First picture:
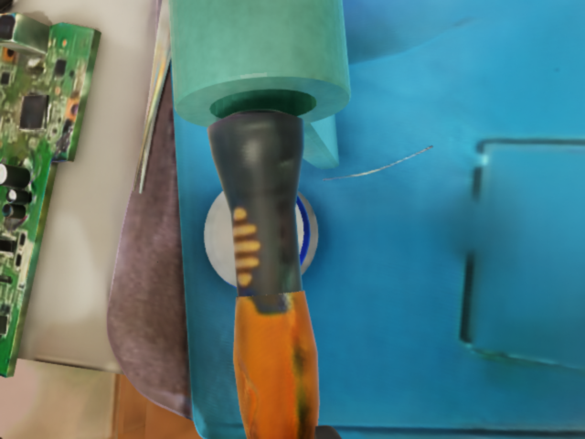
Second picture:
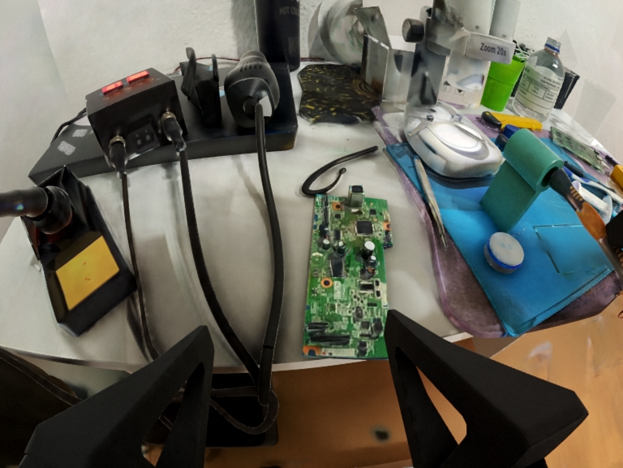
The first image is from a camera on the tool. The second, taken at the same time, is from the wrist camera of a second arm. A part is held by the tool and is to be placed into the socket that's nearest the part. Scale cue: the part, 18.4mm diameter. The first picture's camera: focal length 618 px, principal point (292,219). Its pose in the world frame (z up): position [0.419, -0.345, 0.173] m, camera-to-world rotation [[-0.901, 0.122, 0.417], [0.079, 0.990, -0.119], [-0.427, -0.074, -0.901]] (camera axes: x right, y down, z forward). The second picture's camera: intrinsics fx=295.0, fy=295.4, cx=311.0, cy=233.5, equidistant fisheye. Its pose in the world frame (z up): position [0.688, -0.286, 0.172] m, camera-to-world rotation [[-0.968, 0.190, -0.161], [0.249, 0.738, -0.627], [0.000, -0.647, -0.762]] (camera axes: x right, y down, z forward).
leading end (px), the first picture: (255,116)
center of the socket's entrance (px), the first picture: (263,107)
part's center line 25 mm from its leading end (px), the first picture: (266,247)
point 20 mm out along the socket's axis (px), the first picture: (271,208)
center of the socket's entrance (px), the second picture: (550,176)
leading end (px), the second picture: (554,175)
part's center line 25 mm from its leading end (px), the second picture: (574,198)
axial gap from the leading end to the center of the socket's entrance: 2.7 mm
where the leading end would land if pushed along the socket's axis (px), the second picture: (552,173)
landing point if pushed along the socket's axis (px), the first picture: (254,102)
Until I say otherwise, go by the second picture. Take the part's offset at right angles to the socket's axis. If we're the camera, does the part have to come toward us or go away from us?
away from us
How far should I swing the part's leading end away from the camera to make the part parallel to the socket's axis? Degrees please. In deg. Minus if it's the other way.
1
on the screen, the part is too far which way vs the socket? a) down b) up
b
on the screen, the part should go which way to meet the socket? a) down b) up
a
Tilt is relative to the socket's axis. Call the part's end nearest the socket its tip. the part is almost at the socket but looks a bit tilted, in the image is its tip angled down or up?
its tip is angled up.
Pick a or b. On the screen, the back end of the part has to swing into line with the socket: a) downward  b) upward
b
